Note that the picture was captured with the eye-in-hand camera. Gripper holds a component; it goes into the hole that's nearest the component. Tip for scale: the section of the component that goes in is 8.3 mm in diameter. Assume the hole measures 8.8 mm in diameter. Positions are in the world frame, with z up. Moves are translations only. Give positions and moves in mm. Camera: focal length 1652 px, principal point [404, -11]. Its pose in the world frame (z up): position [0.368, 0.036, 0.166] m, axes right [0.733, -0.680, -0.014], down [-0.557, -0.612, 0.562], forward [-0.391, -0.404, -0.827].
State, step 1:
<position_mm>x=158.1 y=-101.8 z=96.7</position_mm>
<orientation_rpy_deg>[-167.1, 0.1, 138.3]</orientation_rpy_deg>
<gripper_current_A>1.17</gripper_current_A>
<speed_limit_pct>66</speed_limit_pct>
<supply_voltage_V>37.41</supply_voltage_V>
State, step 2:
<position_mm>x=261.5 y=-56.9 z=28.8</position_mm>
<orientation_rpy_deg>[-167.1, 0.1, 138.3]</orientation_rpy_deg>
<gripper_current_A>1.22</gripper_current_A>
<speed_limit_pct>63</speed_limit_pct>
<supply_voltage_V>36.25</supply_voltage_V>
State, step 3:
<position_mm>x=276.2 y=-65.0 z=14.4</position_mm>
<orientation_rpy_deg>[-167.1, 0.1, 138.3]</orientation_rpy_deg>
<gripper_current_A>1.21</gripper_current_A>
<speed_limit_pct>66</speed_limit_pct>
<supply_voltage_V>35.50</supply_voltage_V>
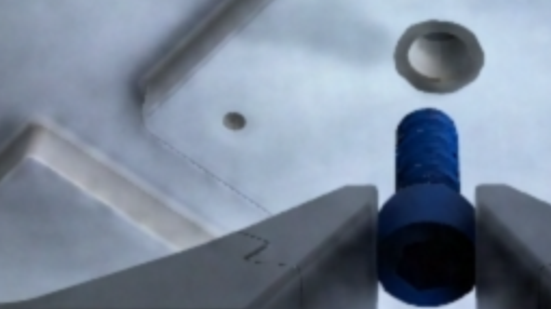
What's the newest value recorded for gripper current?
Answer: 1.21 A
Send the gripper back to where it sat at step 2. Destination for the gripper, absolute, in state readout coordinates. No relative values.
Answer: x=261.5 y=-56.9 z=28.8
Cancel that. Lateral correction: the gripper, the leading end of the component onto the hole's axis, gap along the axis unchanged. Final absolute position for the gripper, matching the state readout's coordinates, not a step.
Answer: x=277.7 y=-65.8 z=14.4
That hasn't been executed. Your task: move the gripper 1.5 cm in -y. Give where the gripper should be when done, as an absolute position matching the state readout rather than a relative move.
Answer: x=276.2 y=-80.0 z=14.4
